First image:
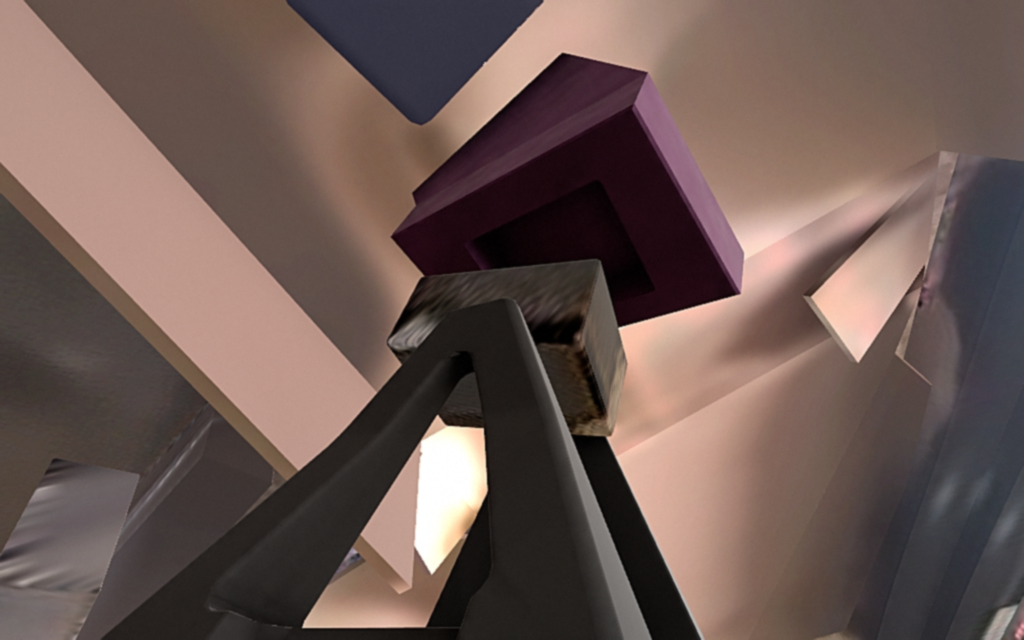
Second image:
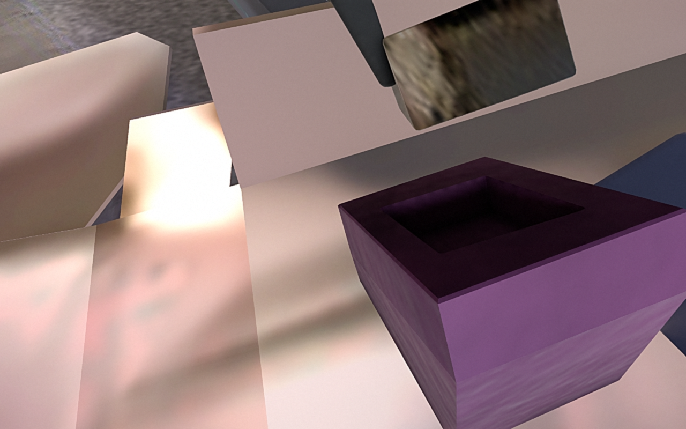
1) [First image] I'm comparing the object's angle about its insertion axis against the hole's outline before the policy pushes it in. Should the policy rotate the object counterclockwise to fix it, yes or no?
Yes.
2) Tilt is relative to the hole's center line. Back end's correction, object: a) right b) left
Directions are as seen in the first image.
b
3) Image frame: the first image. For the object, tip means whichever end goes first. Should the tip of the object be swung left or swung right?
It should be swung right.
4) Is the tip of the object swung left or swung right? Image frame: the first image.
It's swung left.
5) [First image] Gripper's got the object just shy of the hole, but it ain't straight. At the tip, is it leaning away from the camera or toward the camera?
Toward
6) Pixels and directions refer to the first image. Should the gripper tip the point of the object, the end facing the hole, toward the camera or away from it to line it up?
Away from it
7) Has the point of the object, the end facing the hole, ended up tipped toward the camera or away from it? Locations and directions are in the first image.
Toward the camera
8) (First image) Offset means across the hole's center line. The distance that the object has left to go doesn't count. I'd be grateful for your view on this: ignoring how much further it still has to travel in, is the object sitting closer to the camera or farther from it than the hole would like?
closer
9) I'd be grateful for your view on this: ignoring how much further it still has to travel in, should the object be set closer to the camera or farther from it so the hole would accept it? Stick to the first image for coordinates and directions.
farther
